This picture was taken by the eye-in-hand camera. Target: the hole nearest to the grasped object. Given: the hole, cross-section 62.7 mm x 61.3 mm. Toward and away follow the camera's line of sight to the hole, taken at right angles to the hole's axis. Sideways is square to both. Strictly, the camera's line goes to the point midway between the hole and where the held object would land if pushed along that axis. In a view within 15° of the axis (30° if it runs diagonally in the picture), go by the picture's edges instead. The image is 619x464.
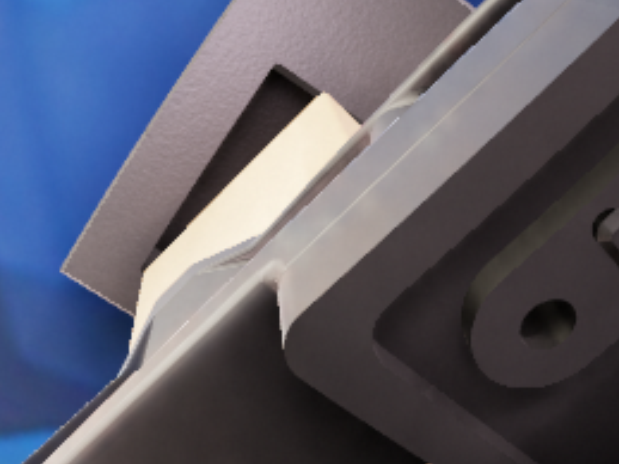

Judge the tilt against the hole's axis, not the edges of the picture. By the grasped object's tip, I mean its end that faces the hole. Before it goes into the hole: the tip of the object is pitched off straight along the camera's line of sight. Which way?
Toward the lens
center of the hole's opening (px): (307, 233)
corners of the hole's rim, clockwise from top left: (276, 61), (468, 197), (335, 387), (138, 271)
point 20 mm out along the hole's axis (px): (318, 252)
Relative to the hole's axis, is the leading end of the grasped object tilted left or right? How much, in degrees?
8.1° right
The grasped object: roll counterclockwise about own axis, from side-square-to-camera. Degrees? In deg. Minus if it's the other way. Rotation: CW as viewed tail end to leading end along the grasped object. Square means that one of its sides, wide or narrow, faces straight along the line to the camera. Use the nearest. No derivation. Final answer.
32.0
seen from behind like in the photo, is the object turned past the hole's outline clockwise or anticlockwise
clockwise
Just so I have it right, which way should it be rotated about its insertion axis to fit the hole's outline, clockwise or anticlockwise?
Anticlockwise
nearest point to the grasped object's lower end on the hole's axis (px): (314, 245)
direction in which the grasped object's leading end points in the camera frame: [-0.12, -0.43, 0.89]
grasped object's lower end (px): (319, 262)
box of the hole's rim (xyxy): [138, 61, 468, 387]
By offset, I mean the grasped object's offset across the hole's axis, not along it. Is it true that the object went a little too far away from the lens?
Yes
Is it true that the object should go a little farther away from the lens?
No
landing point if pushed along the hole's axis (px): (311, 249)
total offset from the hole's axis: 4 mm
